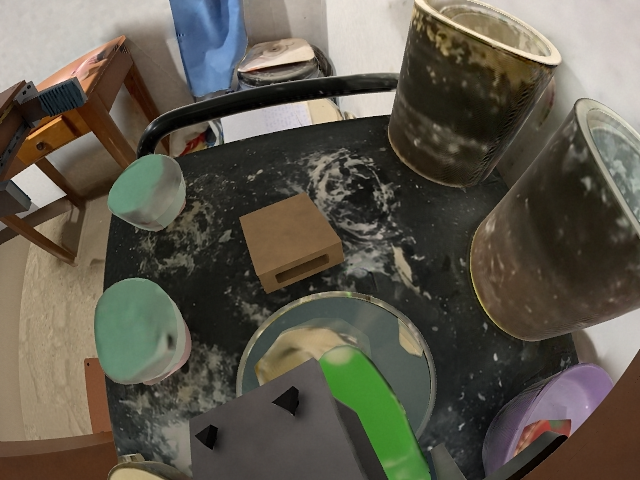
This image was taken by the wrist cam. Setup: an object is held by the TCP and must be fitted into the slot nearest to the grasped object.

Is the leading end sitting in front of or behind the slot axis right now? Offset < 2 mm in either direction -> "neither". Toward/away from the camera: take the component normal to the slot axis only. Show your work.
Leading end at (332,347), slot at (302,268)
Gap along the axis ≈ 53.6 mm
Pushed straight in, it lands at (295,272)
Its miss has a component of 0.0 px away from the viewer
Scale that way ≈ 1.18 px/mm
Offset = 0.0 / 1.18 = 0.0 mm
So: neither
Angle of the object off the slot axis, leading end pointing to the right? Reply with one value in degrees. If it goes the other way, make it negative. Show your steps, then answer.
Leading end at (332,347)
50 mm back along its center line: (386,442)
If it were straight, that would be at (384,443)
The difference has a component of 1.9 px to the right
At about 2.51 px/mm, that's 1.9 / 2.51 = 0.8 mm
Its rear end leans asin(0.8 / 50) = 1° that way, so its leading end points to the left
So: -1
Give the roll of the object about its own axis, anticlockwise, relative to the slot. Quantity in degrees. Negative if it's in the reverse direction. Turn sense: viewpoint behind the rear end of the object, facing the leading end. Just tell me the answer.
-3
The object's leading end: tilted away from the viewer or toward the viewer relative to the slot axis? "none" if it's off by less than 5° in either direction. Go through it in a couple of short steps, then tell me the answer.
If it were straight, the object would be seen about 64° from end-on
It's seen about 73° from end-on
Its rear end leans 73 - 64 = 9° away from the viewer, so its leading end points toward the viewer
So: toward
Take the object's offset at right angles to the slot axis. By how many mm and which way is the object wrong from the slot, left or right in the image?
4.8 mm left
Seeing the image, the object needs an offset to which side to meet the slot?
The right
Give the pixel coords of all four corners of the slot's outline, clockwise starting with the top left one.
(274,275), (328,252), (330,262), (278,284)
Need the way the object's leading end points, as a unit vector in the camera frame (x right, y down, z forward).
[-0.42, -0.67, 0.61]
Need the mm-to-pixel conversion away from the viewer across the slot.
1.2
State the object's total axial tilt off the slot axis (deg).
9°
